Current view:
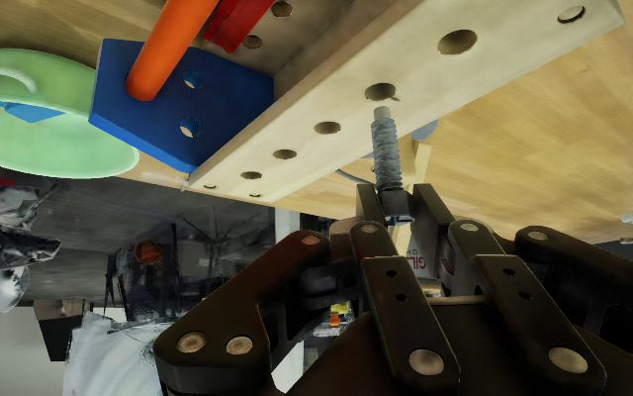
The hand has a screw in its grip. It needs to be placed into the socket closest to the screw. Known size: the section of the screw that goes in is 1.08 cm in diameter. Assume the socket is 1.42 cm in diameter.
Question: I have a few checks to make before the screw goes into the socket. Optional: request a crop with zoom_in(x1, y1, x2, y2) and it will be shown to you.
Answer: zoom_in(310, 40, 450, 180)
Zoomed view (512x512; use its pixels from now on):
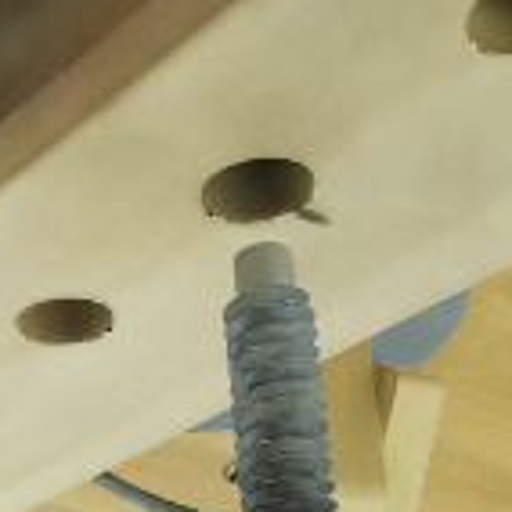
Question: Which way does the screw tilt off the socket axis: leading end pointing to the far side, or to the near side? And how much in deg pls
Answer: 1° to the near side
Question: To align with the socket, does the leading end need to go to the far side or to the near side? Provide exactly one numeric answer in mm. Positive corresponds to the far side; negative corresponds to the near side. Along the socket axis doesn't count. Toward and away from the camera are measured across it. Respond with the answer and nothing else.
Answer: +2.2
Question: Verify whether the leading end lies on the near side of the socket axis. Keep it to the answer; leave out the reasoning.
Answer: yes
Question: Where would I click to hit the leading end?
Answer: (262, 255)
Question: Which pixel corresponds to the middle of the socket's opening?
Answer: (257, 192)
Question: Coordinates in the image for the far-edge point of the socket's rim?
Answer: (261, 222)
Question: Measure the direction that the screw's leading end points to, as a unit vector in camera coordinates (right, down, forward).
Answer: [-0.04, -0.95, 0.31]
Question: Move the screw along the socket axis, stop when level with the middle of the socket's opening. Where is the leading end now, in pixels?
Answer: (255, 183)
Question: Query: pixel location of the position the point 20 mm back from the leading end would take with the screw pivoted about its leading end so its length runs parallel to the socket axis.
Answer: (278, 404)
